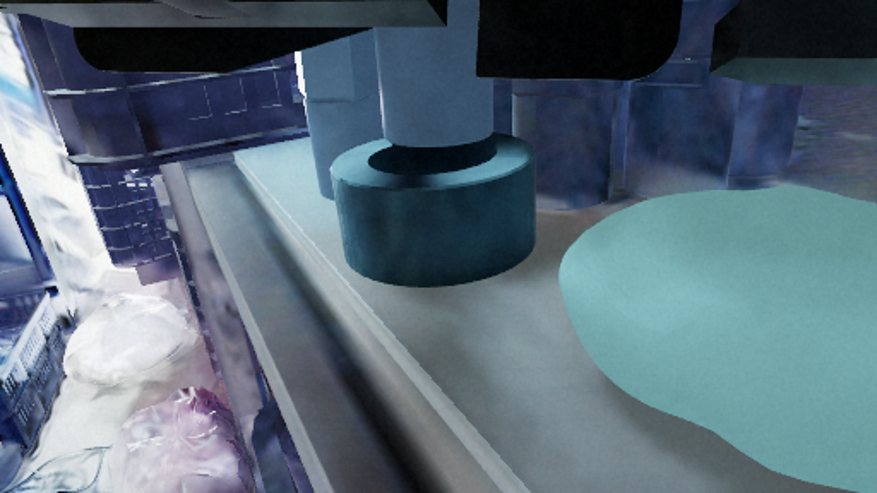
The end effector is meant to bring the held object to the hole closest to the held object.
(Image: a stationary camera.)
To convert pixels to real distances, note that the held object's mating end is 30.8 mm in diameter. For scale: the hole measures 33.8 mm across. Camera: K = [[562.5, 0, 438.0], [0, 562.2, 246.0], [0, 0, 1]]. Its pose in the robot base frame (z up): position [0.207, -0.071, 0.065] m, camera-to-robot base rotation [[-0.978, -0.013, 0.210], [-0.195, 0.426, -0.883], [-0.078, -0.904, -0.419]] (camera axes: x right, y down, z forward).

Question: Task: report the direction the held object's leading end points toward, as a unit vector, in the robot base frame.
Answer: [0.01, 0.04, -1.00]
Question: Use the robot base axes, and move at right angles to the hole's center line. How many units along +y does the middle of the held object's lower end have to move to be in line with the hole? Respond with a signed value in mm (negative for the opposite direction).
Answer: 15
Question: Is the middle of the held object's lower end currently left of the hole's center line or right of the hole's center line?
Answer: Right
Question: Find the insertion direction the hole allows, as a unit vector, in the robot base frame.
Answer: [0.00, 0.00, -1.00]
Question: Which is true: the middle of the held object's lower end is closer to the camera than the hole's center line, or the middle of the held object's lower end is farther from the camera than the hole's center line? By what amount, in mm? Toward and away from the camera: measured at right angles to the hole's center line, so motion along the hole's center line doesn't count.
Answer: Farther, 14 mm
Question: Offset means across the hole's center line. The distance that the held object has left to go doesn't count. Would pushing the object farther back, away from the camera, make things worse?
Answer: Yes
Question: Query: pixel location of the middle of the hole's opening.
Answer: (432, 154)
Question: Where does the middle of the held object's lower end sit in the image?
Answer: (438, 135)
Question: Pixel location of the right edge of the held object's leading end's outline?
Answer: (493, 132)
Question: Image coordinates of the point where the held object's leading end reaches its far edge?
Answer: (437, 125)
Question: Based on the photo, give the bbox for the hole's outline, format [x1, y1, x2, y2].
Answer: [367, 137, 497, 174]
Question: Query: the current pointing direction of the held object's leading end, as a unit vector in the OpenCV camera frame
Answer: [0.06, 0.92, 0.39]
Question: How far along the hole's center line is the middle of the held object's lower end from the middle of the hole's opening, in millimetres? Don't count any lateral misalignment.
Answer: 1 mm
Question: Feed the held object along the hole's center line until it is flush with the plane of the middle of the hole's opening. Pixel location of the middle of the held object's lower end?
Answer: (439, 140)
